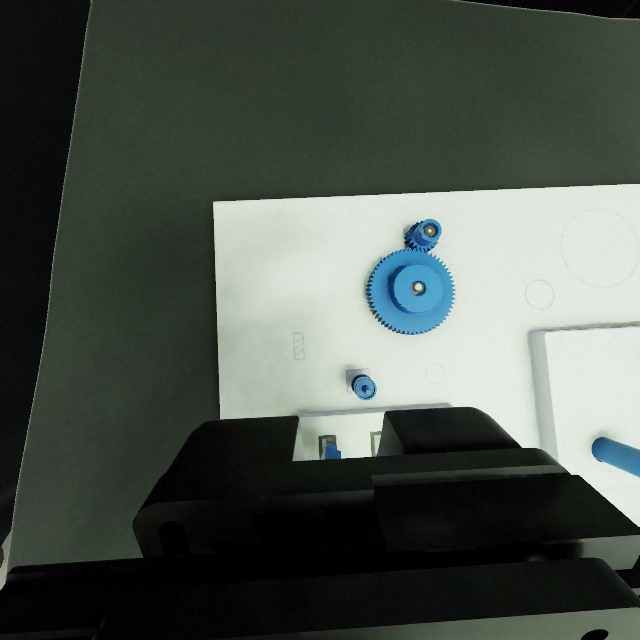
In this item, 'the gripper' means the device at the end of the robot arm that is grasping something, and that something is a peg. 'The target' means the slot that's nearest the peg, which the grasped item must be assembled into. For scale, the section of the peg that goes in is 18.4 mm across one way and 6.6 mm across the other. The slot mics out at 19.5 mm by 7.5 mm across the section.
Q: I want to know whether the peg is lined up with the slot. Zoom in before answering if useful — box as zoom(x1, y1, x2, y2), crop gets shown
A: zoom(290, 400, 390, 500)
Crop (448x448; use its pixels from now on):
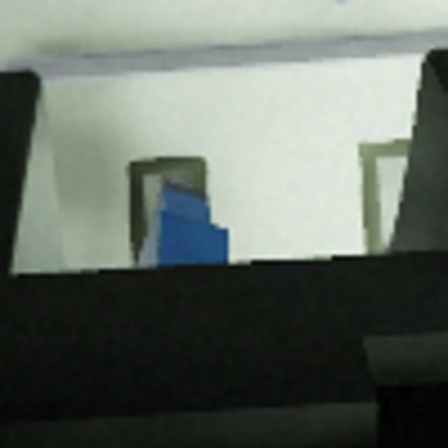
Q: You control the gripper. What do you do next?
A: Swing the peg's back end 8° toward the camera, pivoting on its leading end. Roll it 20° counterclockwise, as seen from its back end. Shift the peg 0.8 mm right and 4.9 mm away from the camera. Then guide it straight in.
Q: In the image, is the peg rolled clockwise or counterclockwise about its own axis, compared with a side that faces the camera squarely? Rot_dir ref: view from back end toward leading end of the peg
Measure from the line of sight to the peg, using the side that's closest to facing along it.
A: Clockwise
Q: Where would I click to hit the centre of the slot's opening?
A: (171, 239)
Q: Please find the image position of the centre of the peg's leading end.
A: (166, 245)
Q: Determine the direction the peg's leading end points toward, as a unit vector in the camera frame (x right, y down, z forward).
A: [-0.02, -0.09, 1.00]
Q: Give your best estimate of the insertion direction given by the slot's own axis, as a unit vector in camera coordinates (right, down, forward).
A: [-0.02, 0.06, 1.00]
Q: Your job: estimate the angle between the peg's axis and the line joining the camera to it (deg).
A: 34°
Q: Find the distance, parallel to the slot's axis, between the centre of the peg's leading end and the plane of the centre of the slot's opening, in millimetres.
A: 11.8 mm
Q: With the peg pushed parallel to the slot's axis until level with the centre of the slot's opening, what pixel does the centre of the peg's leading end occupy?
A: (162, 207)
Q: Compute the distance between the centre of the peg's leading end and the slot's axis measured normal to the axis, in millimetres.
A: 4.9 mm
